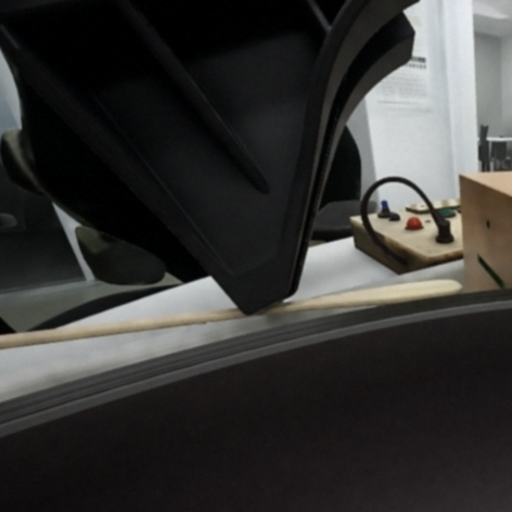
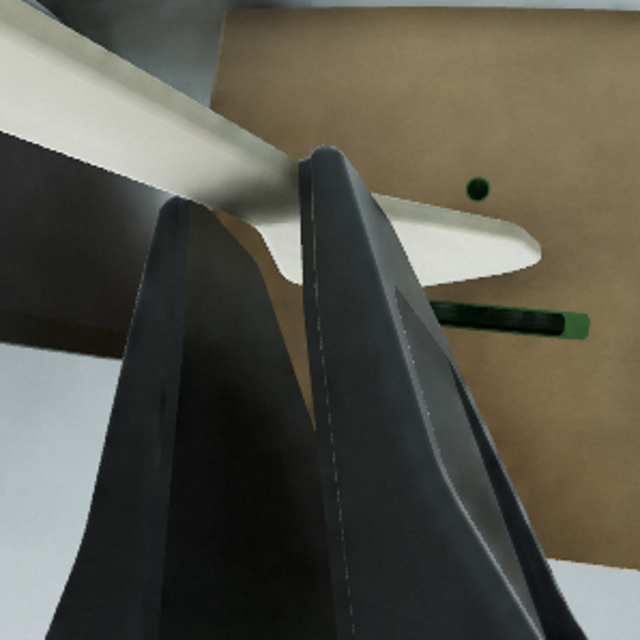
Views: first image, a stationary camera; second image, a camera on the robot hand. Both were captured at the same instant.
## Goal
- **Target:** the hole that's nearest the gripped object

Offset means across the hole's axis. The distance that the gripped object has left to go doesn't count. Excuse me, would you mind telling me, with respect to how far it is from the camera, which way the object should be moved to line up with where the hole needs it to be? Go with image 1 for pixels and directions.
Nearer the camera
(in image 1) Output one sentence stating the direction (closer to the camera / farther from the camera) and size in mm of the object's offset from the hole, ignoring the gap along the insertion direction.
The object is 1.4 mm farther from the camera.
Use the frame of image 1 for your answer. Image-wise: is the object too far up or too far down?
Too far down
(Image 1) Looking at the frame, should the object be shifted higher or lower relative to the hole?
Higher
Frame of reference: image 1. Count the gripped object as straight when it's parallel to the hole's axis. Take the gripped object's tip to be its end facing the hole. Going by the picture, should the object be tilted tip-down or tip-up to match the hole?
tip-up
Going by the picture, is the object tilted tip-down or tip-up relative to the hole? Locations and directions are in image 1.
tip-down
